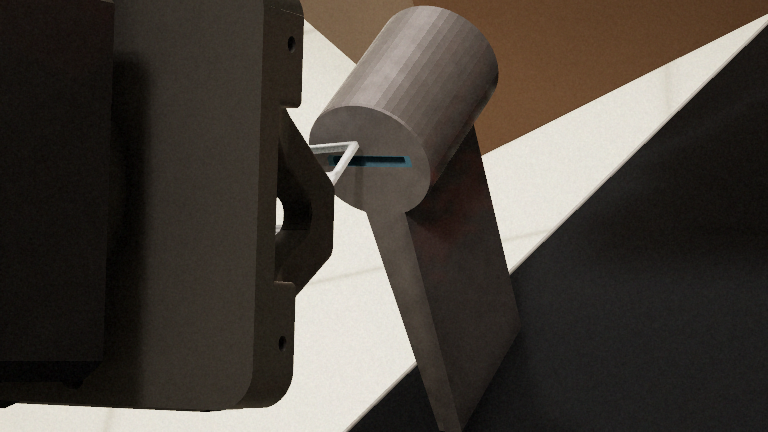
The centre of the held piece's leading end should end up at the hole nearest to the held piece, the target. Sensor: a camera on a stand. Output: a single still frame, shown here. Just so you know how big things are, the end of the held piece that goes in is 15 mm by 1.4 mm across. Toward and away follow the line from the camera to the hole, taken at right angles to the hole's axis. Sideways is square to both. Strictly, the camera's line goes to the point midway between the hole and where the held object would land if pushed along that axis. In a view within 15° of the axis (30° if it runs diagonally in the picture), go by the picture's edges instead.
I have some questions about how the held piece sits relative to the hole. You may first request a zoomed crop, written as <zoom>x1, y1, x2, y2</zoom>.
<zoom>190, 40, 440, 290</zoom>
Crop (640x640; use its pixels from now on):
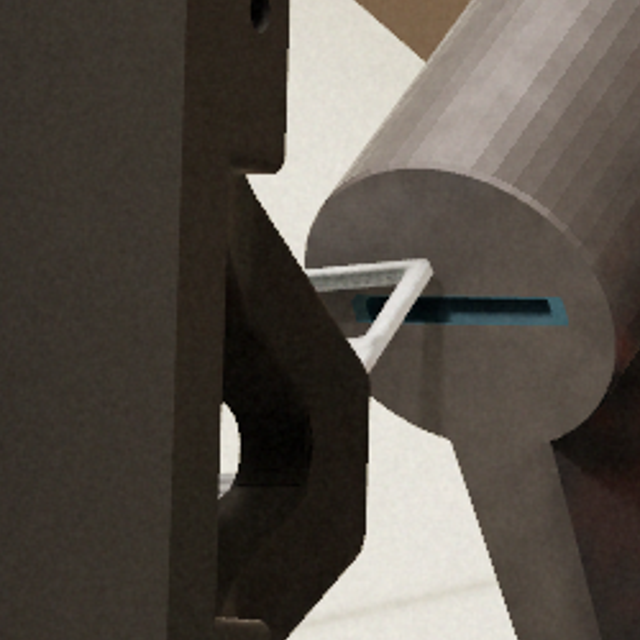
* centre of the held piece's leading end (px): (350, 270)
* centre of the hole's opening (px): (458, 310)
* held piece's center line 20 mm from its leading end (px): (246, 425)
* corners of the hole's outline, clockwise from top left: (363, 296), (547, 298), (554, 324), (371, 321)
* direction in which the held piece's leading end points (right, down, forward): [0.37, -0.60, 0.71]
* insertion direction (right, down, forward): [0.38, -0.57, 0.73]
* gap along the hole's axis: 2.1 mm
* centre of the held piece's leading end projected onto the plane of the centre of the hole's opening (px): (361, 255)
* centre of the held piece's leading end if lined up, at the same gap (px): (447, 325)
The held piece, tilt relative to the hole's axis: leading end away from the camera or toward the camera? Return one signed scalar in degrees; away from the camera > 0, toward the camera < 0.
-1
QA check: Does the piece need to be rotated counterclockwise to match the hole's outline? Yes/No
No
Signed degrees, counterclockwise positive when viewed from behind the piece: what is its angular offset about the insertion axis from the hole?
+6
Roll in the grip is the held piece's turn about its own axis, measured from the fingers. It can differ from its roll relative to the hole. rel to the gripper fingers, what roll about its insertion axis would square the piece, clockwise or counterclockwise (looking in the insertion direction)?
clockwise
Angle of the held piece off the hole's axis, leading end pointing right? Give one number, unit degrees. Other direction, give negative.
-1
